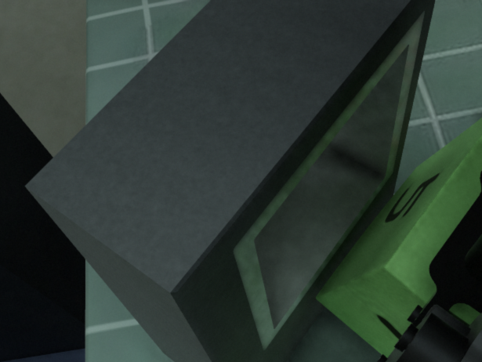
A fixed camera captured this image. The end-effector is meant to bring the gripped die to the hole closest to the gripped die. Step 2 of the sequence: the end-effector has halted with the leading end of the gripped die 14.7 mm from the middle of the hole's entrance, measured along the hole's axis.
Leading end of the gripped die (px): [402, 203]
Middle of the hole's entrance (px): [334, 200]
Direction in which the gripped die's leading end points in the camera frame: [-0.76, -0.64, 0.10]
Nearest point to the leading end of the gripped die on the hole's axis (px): [375, 224]
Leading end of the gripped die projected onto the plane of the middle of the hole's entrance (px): [364, 183]
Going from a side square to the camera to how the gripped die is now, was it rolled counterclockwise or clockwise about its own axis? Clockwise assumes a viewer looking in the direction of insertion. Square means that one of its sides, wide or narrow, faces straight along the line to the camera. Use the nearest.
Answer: Clockwise
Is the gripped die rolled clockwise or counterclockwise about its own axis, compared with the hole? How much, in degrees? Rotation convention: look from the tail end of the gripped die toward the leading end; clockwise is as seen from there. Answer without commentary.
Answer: Counterclockwise, 1°
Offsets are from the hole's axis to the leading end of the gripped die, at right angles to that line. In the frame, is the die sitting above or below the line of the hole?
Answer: Above
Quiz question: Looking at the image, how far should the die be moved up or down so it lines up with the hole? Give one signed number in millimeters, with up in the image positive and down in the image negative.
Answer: -9.8 mm
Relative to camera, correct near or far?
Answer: Near
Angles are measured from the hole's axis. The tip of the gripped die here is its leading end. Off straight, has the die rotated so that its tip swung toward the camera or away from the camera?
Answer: Toward the camera
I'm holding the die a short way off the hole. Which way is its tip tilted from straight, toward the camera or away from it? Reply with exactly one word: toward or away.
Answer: toward
